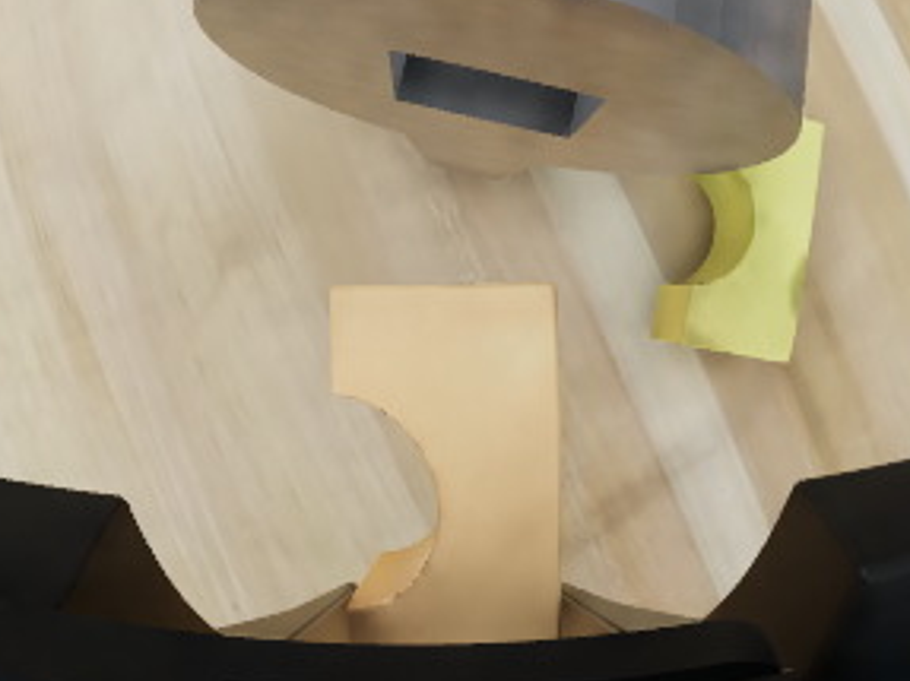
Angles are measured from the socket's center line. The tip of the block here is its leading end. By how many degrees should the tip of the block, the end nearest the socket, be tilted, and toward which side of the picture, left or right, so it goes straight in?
13° to the right
